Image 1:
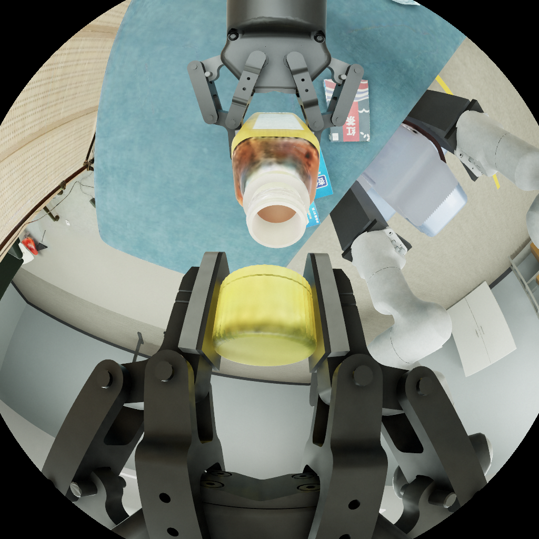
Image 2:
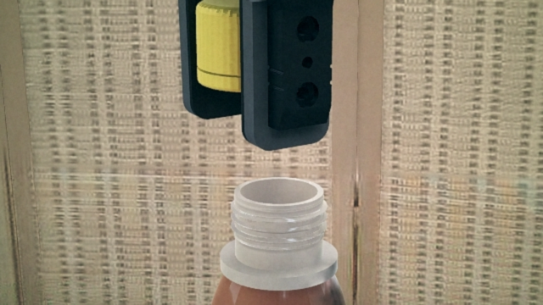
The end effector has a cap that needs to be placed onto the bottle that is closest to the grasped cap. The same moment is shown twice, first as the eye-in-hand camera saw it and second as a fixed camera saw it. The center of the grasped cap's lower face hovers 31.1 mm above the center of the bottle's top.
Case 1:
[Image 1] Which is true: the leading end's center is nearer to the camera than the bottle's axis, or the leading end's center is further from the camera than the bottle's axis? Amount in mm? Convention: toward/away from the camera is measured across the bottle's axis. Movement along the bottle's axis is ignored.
Further, 5.0 mm

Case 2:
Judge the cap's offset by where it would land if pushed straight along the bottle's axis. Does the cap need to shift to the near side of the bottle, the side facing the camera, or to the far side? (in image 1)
near

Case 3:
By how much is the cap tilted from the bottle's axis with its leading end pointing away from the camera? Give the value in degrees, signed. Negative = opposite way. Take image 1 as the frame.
0
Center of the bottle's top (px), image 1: x=277, y=226
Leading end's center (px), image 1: x=265, y=293
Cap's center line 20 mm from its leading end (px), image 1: x=264, y=350
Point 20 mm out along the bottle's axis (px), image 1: x=277, y=260
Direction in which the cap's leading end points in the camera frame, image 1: [0.01, -0.75, 0.66]
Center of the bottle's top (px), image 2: x=278, y=190
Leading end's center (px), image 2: x=255, y=80
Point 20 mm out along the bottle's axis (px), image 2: x=278, y=121
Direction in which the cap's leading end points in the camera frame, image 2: [0.01, 0.96, 0.29]
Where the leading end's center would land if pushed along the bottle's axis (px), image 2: x=256, y=189
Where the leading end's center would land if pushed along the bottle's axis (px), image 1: x=267, y=235
